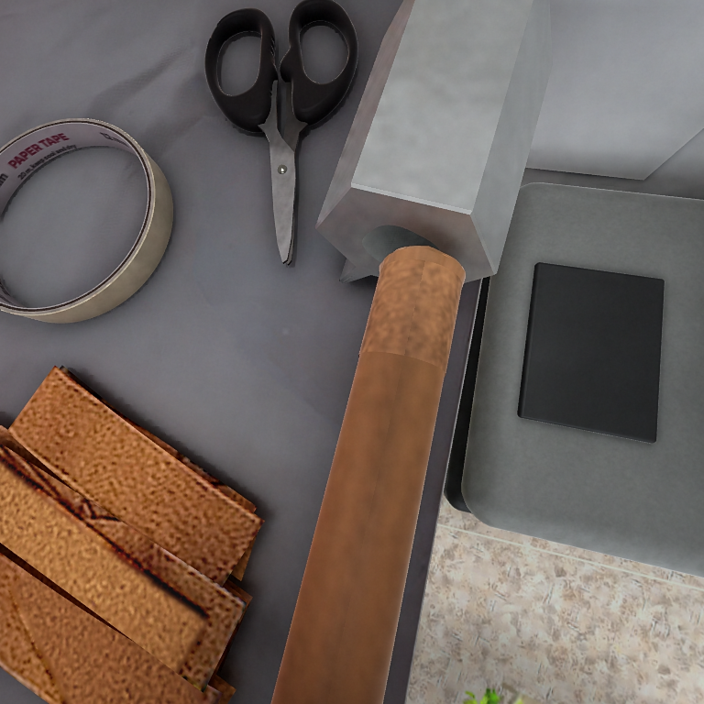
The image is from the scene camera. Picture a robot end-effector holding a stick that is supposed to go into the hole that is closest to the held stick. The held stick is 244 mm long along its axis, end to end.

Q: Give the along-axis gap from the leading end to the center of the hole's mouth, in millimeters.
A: 6 mm
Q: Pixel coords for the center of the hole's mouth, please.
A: (401,251)
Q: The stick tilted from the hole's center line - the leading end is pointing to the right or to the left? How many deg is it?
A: Left, 4 degrees
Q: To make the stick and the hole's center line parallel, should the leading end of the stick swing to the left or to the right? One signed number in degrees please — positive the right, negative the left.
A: 4
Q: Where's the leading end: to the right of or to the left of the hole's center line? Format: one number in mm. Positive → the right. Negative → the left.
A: 6
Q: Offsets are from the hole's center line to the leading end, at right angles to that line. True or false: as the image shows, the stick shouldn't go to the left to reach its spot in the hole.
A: False
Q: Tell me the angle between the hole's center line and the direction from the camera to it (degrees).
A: 63 degrees
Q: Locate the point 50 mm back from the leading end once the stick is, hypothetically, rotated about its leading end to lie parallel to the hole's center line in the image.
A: (354,493)
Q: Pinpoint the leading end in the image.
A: (422,268)
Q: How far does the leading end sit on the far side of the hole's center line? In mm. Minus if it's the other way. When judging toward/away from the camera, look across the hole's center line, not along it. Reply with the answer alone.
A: -7
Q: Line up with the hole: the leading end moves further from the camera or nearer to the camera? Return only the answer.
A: Further
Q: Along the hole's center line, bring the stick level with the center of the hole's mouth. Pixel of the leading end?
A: (429,244)
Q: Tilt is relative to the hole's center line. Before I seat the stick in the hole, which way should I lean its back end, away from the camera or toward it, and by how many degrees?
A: Away from the camera, by 5 degrees.
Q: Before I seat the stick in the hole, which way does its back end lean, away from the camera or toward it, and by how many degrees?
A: Toward the camera, by 5 degrees.
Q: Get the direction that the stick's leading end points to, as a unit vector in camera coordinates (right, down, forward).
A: [0.25, -0.94, 0.23]
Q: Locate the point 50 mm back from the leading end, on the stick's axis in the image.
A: (370,504)
